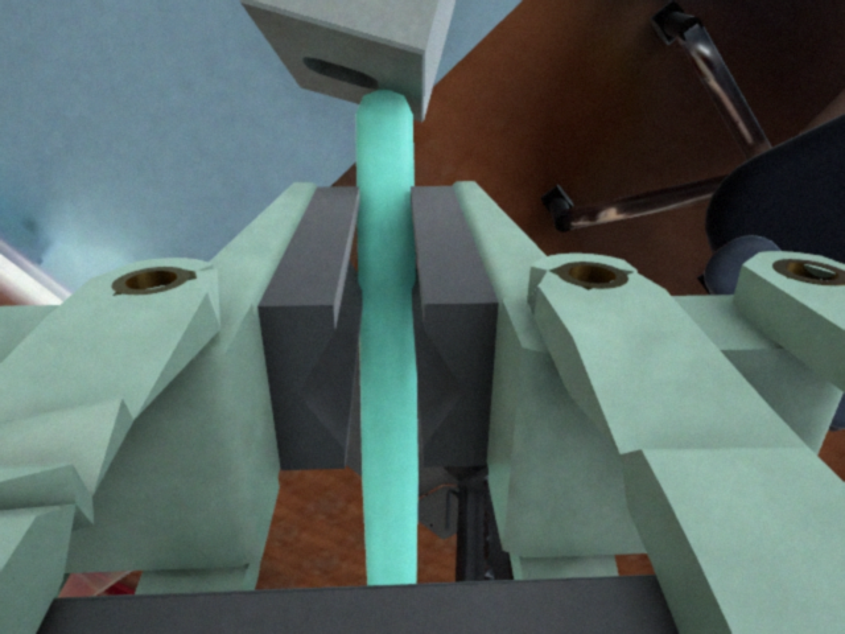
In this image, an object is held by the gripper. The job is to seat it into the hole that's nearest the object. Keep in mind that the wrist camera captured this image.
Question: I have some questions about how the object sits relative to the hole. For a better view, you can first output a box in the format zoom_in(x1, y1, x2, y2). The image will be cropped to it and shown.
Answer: zoom_in(190, 0, 520, 330)
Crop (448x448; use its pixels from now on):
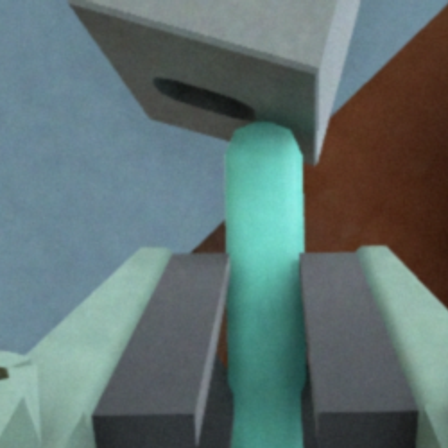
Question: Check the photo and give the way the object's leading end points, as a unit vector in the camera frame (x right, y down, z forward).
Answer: [0.00, -0.99, -0.14]
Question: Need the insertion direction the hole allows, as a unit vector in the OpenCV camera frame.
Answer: [0.27, -0.96, -0.10]
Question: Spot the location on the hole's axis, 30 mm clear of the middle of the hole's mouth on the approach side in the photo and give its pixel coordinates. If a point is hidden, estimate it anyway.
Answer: (150, 320)
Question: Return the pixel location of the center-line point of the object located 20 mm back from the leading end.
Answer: (265, 277)
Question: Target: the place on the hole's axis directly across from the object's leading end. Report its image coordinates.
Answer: (203, 106)
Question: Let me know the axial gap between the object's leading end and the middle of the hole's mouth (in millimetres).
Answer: 1
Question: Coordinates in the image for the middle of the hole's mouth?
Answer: (205, 99)
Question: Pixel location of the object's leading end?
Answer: (263, 124)
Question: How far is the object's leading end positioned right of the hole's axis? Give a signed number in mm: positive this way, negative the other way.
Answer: 8
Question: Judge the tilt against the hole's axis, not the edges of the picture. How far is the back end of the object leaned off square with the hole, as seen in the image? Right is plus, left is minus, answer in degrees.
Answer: 16°
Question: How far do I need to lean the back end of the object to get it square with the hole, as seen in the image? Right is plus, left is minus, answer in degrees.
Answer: -16°
